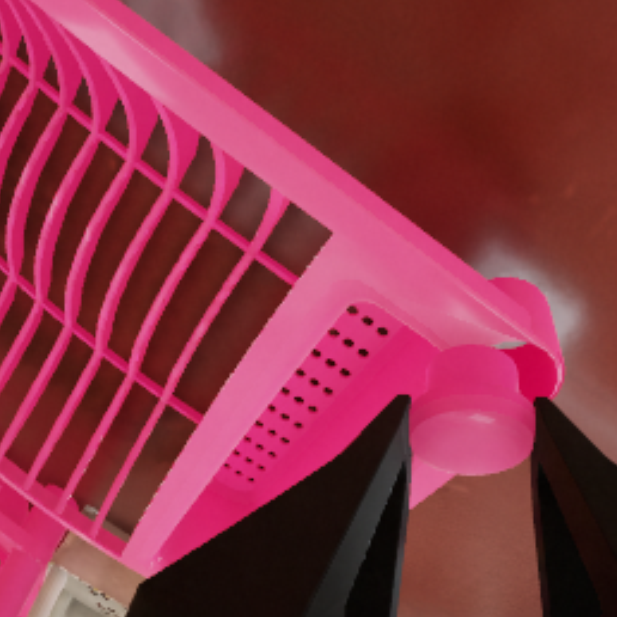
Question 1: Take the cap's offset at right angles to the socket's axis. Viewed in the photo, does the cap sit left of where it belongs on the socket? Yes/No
Yes
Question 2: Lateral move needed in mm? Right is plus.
10.1 mm
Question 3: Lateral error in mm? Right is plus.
-10.1 mm
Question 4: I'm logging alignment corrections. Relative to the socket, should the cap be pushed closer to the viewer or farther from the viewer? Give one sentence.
It should be pushed farther from the viewer.
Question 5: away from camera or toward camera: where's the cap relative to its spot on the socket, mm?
toward camera, 7.4 mm
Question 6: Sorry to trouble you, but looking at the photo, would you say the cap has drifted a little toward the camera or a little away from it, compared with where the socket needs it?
toward
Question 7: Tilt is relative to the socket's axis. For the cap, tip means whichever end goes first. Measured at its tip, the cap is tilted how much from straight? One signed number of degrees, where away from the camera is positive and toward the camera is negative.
-13°
